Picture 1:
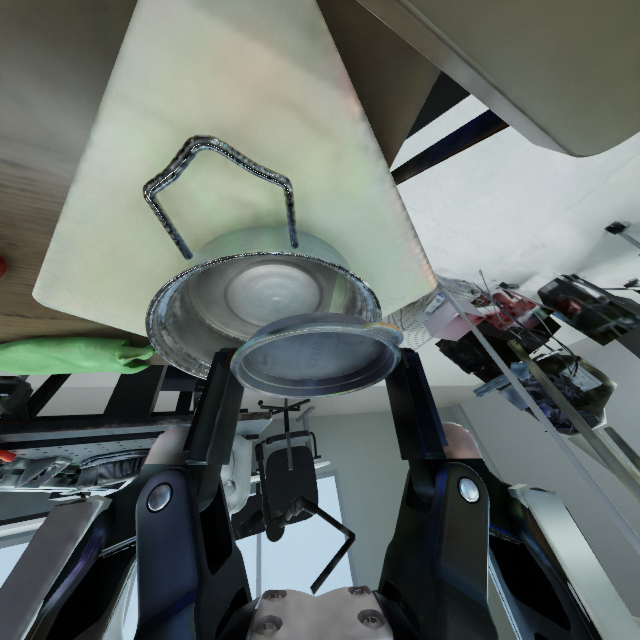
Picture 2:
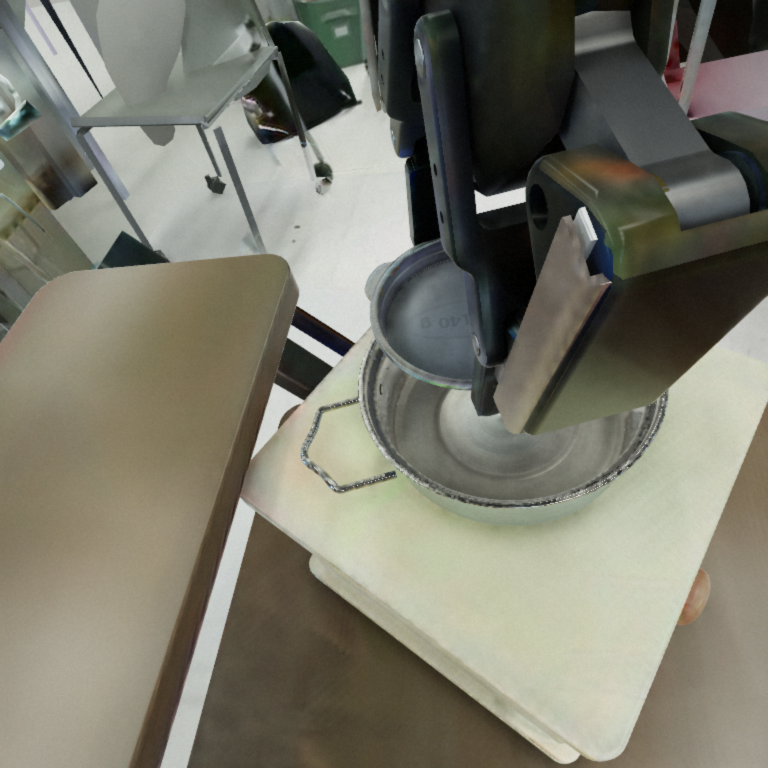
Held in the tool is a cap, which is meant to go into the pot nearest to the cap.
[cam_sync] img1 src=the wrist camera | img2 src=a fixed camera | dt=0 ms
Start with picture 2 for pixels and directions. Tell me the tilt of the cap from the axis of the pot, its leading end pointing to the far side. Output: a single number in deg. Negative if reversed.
4
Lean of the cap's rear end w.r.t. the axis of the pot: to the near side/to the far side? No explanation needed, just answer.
Near side
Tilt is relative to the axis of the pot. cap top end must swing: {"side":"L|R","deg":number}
{"side":"L","deg":3}
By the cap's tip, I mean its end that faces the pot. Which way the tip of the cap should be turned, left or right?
It should be turned to the right.
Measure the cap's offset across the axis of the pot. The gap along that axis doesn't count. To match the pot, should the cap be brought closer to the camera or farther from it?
Closer
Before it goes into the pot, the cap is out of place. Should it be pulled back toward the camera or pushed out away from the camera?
Pulled back
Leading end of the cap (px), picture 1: [316, 354]
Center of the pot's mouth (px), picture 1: [278, 344]
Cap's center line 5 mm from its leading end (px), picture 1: [317, 364]
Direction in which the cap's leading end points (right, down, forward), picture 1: [-0.08, -0.80, 0.60]
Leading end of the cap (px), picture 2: [470, 318]
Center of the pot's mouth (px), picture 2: [503, 368]
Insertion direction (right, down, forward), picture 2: [0.19, 0.60, 0.78]
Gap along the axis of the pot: 10.5 mm
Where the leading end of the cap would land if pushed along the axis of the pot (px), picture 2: [472, 338]
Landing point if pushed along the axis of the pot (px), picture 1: [312, 334]
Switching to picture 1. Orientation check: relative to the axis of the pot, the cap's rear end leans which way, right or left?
Left
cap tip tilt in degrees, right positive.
5
